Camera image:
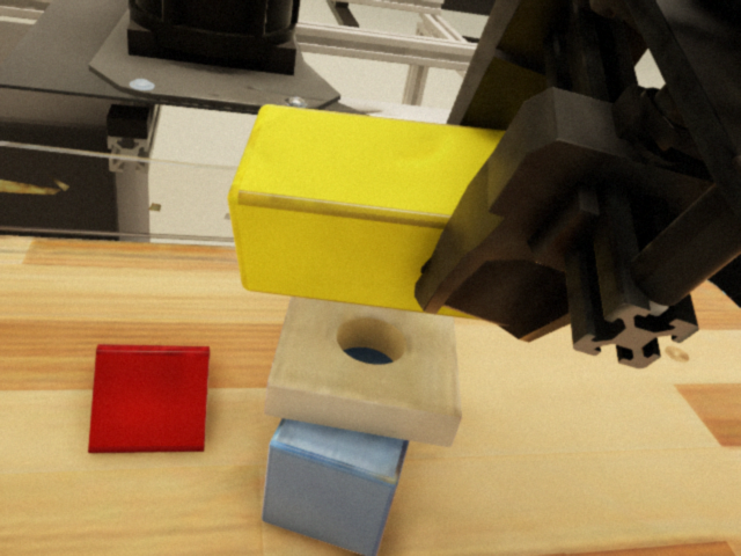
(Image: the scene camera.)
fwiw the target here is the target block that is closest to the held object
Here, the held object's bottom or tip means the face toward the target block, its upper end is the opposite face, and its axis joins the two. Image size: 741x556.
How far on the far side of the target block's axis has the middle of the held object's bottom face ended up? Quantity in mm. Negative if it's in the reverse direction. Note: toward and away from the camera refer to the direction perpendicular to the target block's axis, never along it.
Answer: -0.3
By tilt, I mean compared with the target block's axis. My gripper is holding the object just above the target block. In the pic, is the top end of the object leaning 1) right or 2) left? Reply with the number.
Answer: 2
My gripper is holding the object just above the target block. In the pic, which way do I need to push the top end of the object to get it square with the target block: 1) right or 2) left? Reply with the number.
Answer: 1
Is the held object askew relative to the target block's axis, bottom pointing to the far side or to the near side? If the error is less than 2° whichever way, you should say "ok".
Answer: Far side
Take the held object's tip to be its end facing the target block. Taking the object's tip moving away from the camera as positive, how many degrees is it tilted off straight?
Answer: 18°
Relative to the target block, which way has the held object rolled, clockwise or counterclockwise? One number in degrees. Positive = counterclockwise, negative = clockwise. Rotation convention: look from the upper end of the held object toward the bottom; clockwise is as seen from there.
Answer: -1
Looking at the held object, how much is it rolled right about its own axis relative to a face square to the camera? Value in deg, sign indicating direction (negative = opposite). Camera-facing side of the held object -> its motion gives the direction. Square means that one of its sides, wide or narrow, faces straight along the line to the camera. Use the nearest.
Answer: -1
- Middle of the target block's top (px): (370, 339)
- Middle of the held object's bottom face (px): (387, 260)
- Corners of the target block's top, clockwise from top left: (295, 276), (454, 304), (463, 418), (263, 384)
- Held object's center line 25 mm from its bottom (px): (396, 178)
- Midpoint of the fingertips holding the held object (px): (469, 238)
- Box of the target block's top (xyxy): [263, 276, 463, 418]
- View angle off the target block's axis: 51°
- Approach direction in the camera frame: [-0.17, 0.81, 0.55]
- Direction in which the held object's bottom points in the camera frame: [-0.05, 0.62, 0.79]
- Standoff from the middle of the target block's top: 23.7 mm
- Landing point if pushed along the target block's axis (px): (370, 340)
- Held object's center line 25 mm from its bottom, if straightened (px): (410, 158)
